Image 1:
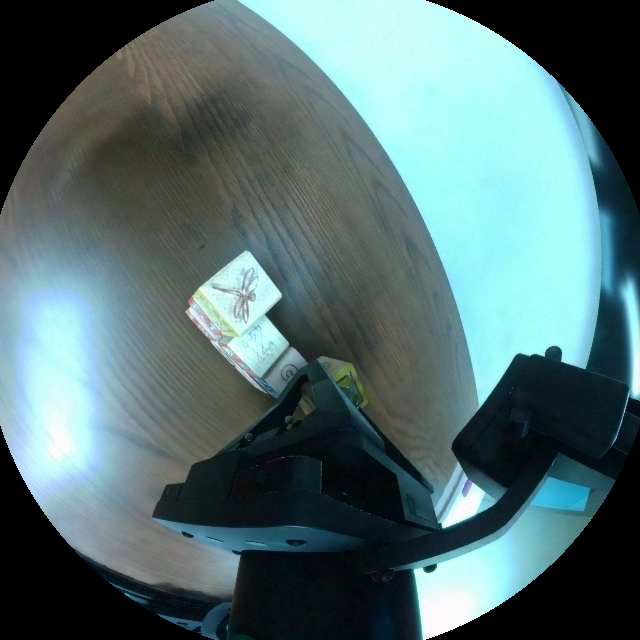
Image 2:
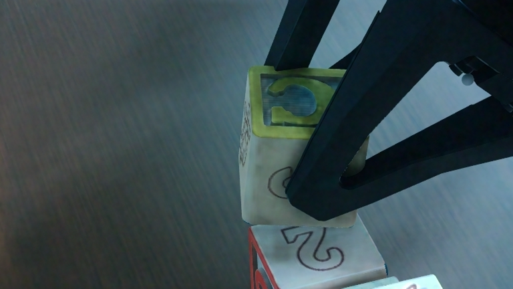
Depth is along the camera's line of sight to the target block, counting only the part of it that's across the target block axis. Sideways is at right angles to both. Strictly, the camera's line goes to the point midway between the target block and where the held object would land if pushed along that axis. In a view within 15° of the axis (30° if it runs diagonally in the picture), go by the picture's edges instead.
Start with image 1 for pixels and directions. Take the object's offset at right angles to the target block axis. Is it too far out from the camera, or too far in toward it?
Too far out from the camera, 8.7 mm.
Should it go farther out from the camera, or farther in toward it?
Farther in toward the camera, 8.7 mm.
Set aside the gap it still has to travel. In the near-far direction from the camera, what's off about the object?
It's too far from the camera.
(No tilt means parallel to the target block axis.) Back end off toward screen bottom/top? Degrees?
Toward screen bottom, 5°
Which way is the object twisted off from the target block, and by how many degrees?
Clockwise, 14°
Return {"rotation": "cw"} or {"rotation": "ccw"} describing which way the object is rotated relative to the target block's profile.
{"rotation": "cw"}
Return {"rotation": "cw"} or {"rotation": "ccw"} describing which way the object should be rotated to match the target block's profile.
{"rotation": "ccw"}
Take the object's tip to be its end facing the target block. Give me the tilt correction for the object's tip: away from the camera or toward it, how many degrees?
Toward the camera, 6°
